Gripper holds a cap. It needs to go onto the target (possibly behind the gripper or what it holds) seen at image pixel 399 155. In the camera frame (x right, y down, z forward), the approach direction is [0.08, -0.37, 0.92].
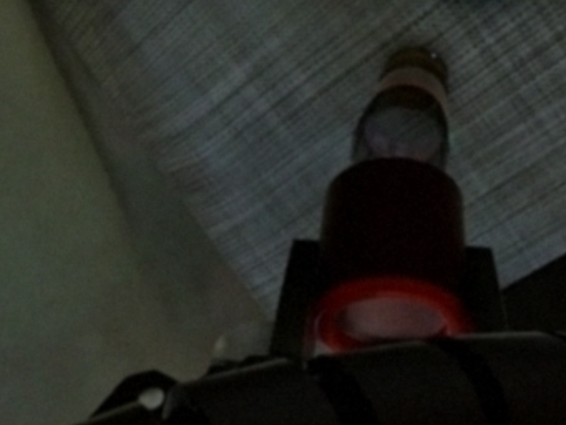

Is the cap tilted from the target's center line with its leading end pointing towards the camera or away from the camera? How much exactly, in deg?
Towards, 25°
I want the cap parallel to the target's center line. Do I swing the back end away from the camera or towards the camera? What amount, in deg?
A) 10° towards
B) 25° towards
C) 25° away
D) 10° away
B
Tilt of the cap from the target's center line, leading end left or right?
Left
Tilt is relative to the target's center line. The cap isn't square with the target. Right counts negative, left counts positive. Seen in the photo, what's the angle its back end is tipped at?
-7°
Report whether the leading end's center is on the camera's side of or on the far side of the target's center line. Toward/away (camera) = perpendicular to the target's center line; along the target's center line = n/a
Far side
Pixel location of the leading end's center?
[393, 206]
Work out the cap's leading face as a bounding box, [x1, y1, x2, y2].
[323, 156, 463, 249]
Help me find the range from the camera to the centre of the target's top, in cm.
20.4 cm
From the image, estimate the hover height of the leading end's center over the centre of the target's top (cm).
3.83 cm
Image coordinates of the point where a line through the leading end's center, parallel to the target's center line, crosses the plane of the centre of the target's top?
[400, 161]
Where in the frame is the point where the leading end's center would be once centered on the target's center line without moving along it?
[391, 199]
